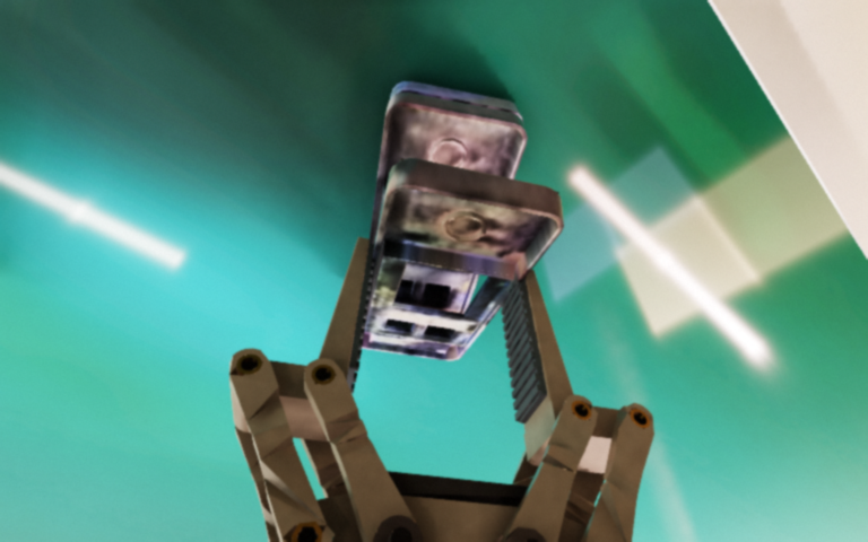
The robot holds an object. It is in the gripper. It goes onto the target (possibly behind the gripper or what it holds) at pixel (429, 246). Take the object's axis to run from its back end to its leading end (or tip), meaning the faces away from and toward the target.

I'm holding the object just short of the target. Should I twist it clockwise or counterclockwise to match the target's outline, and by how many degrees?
Counterclockwise, 2 degrees.
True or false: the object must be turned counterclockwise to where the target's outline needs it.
True
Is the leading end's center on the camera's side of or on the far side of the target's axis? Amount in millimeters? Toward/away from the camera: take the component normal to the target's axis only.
4 mm to the camera's side
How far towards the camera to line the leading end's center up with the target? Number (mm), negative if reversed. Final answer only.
-4
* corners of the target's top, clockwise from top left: (386, 98), (534, 127), (456, 341), (356, 328)
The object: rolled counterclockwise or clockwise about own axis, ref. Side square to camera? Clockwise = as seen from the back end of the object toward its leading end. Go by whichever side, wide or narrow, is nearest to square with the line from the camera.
clockwise
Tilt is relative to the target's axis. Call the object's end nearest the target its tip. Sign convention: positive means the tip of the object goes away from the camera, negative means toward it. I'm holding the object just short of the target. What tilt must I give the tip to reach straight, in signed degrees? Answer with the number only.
16
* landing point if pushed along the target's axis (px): (435, 239)
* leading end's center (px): (435, 275)
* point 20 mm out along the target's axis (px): (429, 275)
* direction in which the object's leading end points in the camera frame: [0.06, -0.85, 0.53]
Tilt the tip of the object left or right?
Left
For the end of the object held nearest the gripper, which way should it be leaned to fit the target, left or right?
right
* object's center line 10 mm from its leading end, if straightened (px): (435, 291)
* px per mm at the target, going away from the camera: 1.7
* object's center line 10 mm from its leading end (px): (434, 295)
